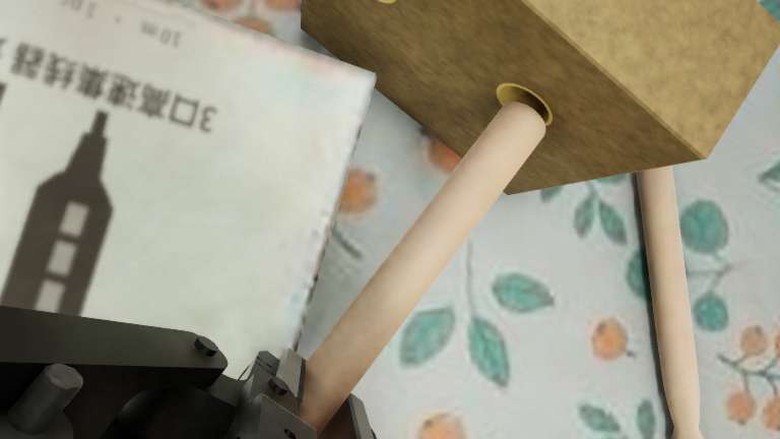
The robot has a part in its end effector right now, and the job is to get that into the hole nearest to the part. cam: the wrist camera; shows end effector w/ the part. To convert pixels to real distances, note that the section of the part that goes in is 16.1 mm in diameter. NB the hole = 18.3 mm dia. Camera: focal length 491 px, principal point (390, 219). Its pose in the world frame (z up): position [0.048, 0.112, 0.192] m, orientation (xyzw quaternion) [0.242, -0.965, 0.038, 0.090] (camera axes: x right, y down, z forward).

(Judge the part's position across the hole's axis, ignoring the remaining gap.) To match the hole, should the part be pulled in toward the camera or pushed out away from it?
Pushed out
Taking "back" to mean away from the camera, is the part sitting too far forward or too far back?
too far forward
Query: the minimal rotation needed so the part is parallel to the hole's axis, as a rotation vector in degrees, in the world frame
[3, 0, 1]
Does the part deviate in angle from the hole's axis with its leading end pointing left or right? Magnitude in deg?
right, 2°
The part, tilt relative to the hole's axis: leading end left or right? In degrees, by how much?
right, 2°
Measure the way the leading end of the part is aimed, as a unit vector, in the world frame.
[-0.17, -0.98, 0.05]
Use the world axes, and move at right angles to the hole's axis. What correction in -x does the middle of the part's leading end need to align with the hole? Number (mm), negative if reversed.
-2
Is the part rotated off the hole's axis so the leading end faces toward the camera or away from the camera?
toward
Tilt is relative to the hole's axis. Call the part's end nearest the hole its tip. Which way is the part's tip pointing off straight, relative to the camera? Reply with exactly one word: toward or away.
toward
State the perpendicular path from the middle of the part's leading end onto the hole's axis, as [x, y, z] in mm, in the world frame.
[2.3, -0.3, -2.9]
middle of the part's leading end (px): (530, 112)
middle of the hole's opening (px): (523, 105)
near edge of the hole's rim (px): (531, 93)
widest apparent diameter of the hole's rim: 56 px
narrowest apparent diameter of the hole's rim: 27 px
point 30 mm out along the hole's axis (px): (472, 177)
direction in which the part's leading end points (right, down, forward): [0.61, -0.79, 0.09]
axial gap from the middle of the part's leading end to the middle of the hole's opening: 2 mm
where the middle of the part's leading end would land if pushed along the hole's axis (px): (533, 107)
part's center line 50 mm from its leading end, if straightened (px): (441, 237)
